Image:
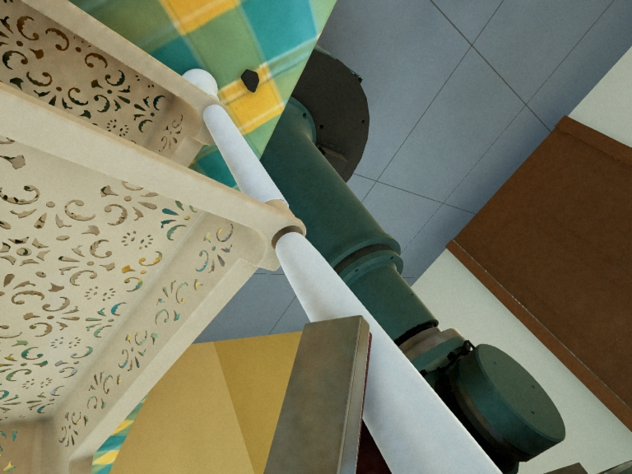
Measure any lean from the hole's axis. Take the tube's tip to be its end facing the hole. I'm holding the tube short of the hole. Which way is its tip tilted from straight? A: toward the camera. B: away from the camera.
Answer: B
